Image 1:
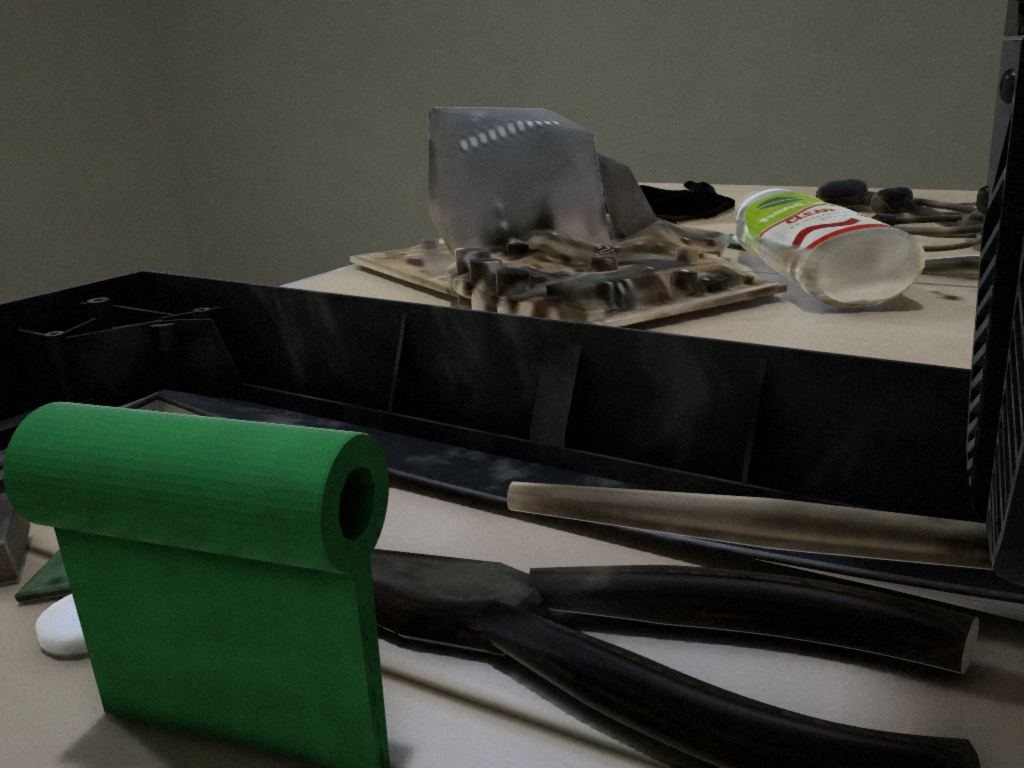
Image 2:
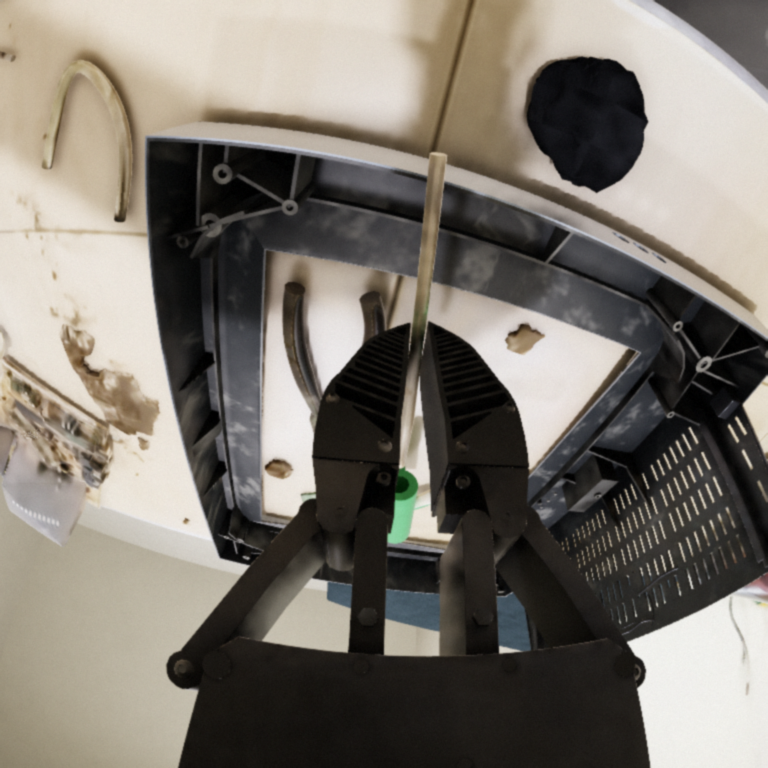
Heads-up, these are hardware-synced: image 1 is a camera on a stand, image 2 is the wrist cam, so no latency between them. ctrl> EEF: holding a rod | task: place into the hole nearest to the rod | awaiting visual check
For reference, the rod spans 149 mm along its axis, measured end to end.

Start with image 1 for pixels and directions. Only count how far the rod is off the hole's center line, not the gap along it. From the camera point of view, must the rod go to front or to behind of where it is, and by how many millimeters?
To behind, 1.5 mm

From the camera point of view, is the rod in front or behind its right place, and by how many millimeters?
In front, 1.5 mm

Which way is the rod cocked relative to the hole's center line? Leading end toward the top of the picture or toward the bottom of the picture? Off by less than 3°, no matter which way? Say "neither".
neither

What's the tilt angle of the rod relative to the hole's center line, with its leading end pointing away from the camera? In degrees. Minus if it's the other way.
+2

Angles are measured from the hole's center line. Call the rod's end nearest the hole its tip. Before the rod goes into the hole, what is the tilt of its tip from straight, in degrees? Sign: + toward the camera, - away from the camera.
-2°

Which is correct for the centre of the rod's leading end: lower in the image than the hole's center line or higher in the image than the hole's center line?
higher

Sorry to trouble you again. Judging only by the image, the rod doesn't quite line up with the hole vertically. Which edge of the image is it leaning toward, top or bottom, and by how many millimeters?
Top, 3.9 mm
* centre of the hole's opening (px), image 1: (357, 502)
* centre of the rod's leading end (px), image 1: (511, 495)
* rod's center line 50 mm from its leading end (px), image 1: (879, 534)
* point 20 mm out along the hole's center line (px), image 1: (475, 518)
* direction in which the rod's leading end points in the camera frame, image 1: [-0.93, -0.06, 0.36]
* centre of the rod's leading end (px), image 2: (400, 465)
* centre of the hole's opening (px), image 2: (399, 484)
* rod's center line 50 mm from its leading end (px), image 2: (409, 399)
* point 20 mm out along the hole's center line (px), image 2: (401, 464)
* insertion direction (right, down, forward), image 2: [-0.02, 0.73, 0.68]
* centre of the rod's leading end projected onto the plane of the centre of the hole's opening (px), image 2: (398, 490)
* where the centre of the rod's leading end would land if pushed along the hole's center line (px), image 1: (356, 477)

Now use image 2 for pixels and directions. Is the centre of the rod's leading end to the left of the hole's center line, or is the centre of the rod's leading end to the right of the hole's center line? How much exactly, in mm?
left, 0.3 mm
